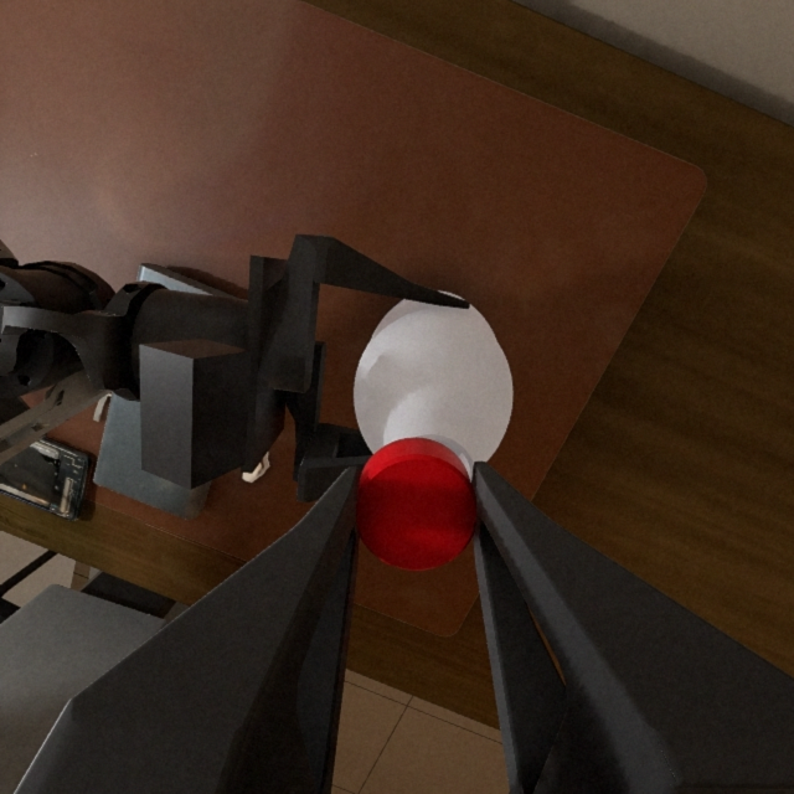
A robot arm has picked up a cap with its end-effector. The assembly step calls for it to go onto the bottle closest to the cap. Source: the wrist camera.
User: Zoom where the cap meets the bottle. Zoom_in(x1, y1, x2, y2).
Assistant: zoom_in(280, 360, 520, 600)
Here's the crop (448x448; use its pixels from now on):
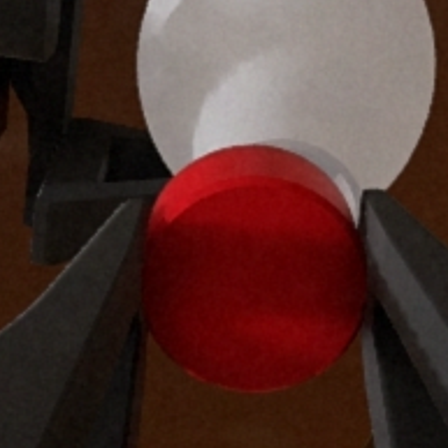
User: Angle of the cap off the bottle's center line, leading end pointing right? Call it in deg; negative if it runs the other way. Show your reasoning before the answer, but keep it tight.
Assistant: Leading end at (251, 244)
10 mm back along its center line: (253, 272)
If it were straight, that would be at (248, 278)
The difference has a component of 4.9 px right
At about 7.32 px/mm, that's 4.9 / 7.32 = 0.7 mm
Its rear end leans asin(0.7 / 10) = 4° that way, so its leading end points left
Answer: -4
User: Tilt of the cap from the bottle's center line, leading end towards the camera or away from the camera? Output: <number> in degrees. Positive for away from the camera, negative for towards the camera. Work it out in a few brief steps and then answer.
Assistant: Leading end at (251, 244)
10 mm back along its center line: (253, 272)
If it were straight, that would be at (248, 278)
The difference has a component of 5.6 px towards the camera
At about 6.53 px/mm, that's 5.6 / 6.53 = 0.9 mm
Its rear end leans asin(0.9 / 10) = 5° that way, so its leading end points away from the camera
Answer: 5
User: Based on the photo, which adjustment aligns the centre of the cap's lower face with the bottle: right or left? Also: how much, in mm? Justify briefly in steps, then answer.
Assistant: Leading end at (251, 244), bottle at (281, 216)
Gap along the axis ≈ 2.2 mm
Pushed straight on, it lands at (251, 237)
Its miss has a component of 28.8 px left
Scale that way ≈ 6.67 px/mm
Offset = 28.8 / 6.67 = 4.3 mm
Answer: 4.3 mm right
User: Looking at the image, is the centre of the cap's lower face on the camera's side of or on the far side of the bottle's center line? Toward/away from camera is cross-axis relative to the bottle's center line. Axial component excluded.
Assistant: Far side
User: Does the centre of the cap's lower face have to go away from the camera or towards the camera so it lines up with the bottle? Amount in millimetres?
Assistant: 3.9 mm towards
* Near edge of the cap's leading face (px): (255, 143)
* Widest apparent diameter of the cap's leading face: 210 px
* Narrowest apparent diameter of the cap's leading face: 196 px
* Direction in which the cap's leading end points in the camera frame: [0.01, -0.18, 0.98]
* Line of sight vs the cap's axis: 23 degrees
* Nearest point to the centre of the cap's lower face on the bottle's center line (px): (281, 222)
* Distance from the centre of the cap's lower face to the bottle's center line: 5.8 mm
